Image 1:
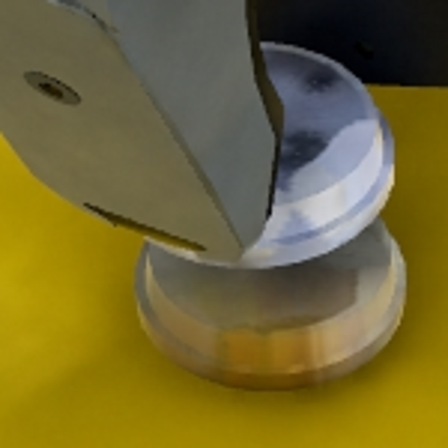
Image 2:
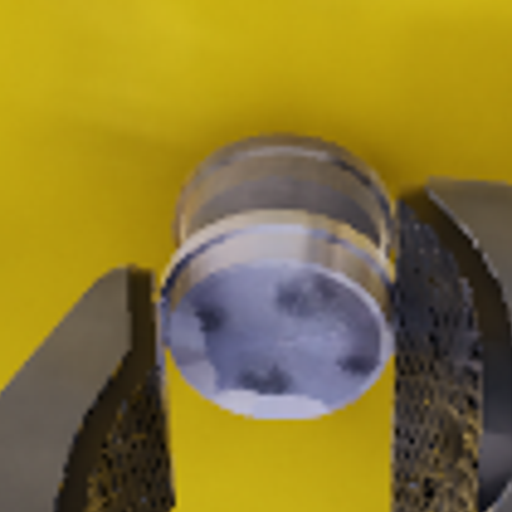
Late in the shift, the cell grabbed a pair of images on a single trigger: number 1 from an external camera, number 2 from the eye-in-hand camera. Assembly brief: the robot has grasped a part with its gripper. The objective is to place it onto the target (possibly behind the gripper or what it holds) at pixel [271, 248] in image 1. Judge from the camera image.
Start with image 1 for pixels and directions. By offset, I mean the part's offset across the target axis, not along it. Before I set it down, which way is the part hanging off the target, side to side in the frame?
Left
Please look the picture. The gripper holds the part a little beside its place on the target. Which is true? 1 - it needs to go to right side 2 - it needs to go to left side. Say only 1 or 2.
1
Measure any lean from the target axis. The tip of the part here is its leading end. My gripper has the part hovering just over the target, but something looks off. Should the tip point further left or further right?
Further left.
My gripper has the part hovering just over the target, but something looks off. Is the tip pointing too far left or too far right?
Too far right.
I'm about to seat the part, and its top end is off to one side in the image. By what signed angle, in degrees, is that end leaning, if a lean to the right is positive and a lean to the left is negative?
-2.2°
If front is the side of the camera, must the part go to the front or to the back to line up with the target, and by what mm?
To the front, 1 mm.
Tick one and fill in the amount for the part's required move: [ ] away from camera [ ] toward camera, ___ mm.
Toward camera, 1 mm
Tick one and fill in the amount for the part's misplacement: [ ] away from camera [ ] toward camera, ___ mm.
Away from camera, 1 mm
